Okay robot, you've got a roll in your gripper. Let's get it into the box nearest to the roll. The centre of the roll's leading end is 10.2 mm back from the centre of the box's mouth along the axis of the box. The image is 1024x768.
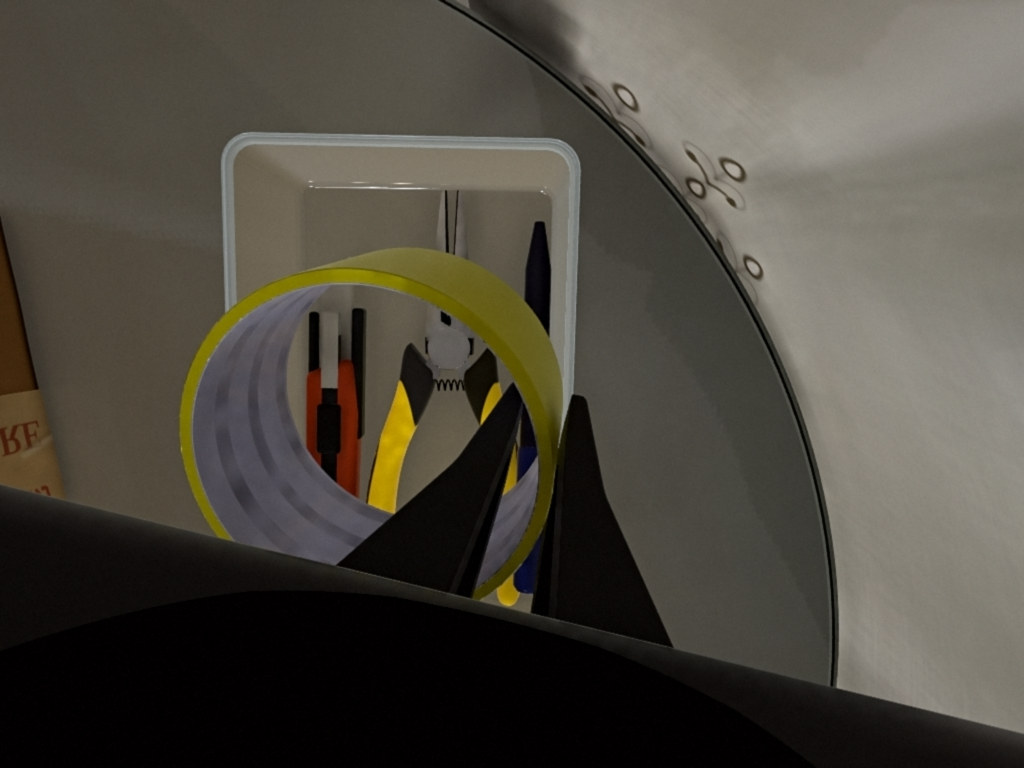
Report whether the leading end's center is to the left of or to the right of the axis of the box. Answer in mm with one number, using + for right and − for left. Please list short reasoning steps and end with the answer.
Leading end at (416, 397), box at (398, 424)
Gap along the axis ≈ 10.2 mm
Pushed straight in, it lands at (421, 392)
Its miss has a component of 23.3 px right
Scale that way ≈ 3.28 px/mm
Offset = 23.3 / 3.28 = 7.1 mm
Answer: 7.1
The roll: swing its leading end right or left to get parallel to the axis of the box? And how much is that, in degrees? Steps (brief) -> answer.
Leading end at (416, 397)
30 mm back along its center line: (383, 435)
If it were straight, that would be at (396, 413)
The difference has a component of 13.6 px left
At about 4.14 px/mm, that's 13.6 / 4.14 = 3.3 mm
Its back end leans asin(3.3 / 30) = 6° that way, so its leading end points right
Answer: Left, 6°
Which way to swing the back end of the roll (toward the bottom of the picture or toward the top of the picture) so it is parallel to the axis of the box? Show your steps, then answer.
Leading end at (416, 397)
30 mm back along its center line: (383, 435)
If it were straight, that would be at (396, 413)
The difference has a component of 22.2 px toward the bottom of the picture
At about 4.09 px/mm, that's 22.2 / 4.09 = 5.4 mm
Its back end leans asin(5.4 / 30) = 10° that way, so its leading end points toward the top of the picture
Answer: Up
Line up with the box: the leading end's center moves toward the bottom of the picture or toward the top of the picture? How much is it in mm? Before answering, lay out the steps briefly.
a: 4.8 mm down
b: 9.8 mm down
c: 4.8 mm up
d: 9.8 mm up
Leading end at (416, 397), box at (398, 424)
Gap along the axis ≈ 10.2 mm
Pushed straight in, it lands at (421, 392)
Its miss has a component of 31.9 px toward the top of the picture
Scale that way ≈ 3.25 px/mm
Offset = 31.9 / 3.25 = 9.8 mm
Answer: b
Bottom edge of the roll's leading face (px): (425, 528)
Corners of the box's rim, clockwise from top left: (226, 139), (572, 146), (555, 684), (240, 676)
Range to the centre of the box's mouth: 19.7 cm
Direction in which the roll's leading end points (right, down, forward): [0.12, -0.29, 0.95]
